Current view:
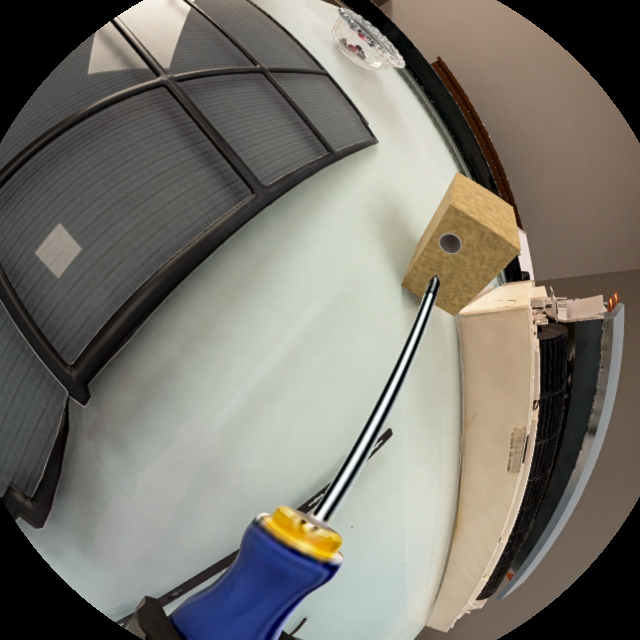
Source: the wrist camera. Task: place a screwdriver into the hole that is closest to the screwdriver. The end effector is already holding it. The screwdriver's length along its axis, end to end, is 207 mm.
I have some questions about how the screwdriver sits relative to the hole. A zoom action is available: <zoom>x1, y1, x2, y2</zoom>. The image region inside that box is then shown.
<zoom>370, 180, 510, 320</zoom>
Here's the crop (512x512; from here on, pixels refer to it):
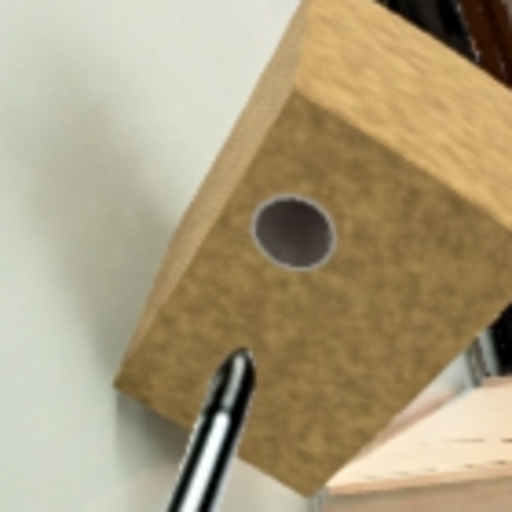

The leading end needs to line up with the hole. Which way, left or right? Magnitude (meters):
Right, 0.0027 m

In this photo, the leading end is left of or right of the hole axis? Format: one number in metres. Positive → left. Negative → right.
+0.0027

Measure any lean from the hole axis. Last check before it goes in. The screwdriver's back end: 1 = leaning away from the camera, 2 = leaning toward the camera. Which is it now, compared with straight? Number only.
2

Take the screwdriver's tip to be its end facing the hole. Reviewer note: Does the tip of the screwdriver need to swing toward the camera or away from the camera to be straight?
The tip needs to swing 6° toward the camera.

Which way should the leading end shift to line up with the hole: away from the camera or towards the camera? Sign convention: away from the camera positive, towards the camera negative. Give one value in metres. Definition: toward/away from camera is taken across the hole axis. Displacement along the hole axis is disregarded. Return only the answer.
-0.0019

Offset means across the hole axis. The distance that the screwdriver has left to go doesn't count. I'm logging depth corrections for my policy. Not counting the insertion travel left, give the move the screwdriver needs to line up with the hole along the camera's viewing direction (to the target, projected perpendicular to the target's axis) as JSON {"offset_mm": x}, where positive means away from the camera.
{"offset_mm": -1.9}

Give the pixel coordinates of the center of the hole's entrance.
(294, 233)

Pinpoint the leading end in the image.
(243, 352)

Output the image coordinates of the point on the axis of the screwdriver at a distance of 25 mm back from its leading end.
(191, 497)

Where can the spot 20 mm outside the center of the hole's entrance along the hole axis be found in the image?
(273, 328)

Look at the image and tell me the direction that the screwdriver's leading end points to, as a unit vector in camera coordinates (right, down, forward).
[0.51, -0.68, 0.53]

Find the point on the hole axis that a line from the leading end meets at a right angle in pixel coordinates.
(268, 346)

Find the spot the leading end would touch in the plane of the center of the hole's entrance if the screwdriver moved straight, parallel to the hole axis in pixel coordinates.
(272, 239)
